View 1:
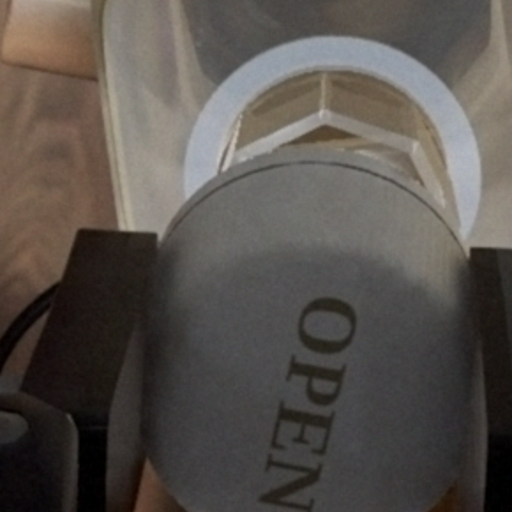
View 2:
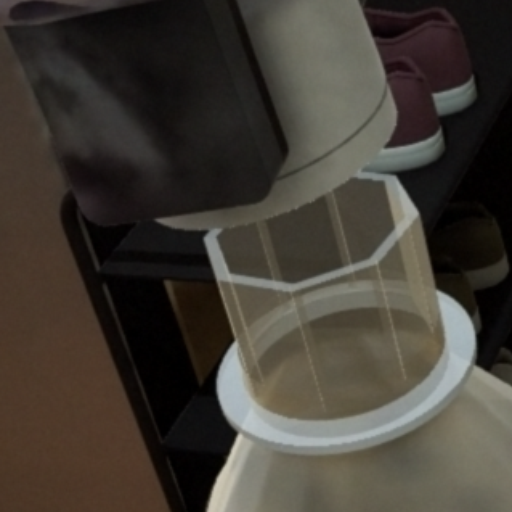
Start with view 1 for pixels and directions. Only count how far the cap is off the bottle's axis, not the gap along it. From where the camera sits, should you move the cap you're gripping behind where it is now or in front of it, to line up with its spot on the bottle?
In front
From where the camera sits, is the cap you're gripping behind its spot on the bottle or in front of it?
Behind
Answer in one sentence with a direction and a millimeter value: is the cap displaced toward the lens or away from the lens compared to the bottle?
It is displaced 3 mm away from the lens.
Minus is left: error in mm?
-2 mm
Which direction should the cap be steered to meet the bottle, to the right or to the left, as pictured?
It should be steered to the right.
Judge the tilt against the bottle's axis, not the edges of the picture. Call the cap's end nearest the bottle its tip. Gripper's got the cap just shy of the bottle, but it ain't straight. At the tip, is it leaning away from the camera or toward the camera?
Toward
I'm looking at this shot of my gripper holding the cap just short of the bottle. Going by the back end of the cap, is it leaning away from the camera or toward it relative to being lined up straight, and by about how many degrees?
Away from the camera, 5.6°
